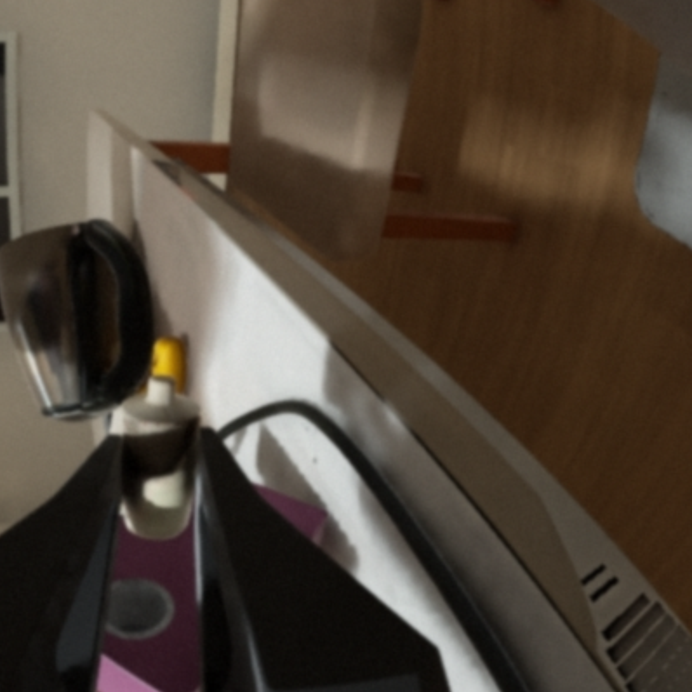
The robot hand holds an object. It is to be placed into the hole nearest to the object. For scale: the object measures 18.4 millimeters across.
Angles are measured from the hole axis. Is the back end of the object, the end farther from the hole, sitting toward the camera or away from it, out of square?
Away from it
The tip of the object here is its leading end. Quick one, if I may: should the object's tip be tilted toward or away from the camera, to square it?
Away
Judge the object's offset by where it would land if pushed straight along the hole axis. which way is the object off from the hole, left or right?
right
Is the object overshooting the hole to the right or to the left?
right
